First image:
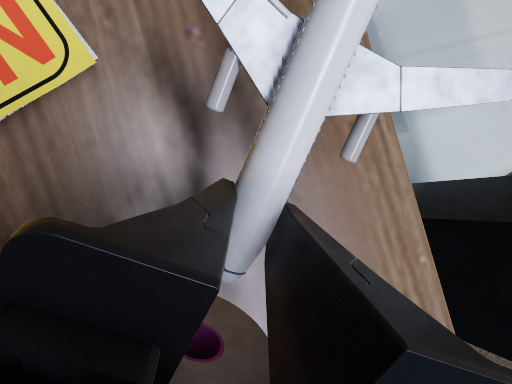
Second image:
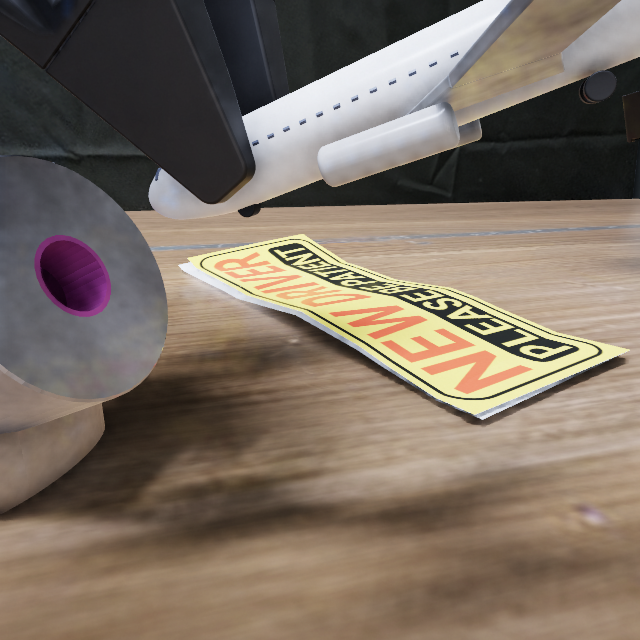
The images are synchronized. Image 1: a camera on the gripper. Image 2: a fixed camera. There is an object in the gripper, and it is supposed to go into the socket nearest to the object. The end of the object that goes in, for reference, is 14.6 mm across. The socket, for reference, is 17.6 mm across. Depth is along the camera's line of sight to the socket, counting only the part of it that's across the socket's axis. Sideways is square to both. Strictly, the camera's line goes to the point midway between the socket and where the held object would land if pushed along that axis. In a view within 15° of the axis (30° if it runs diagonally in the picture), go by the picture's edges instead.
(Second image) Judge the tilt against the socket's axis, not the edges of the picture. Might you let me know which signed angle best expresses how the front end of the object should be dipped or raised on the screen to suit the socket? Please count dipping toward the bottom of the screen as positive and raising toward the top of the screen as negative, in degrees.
+5°
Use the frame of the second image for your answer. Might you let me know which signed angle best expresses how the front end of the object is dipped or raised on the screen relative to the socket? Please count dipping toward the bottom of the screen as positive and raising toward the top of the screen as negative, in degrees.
-5°
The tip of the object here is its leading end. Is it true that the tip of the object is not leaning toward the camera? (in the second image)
Yes
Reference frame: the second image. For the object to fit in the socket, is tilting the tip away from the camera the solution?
No
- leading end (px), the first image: (221, 281)
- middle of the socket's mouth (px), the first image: (195, 339)
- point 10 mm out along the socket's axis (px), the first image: (205, 316)
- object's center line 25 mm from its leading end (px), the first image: (252, 208)
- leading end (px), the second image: (154, 202)
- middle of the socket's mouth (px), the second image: (75, 275)
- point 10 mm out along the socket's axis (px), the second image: (104, 260)
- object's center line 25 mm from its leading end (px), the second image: (251, 162)
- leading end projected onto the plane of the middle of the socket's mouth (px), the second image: (66, 251)
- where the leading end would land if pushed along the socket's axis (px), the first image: (192, 351)
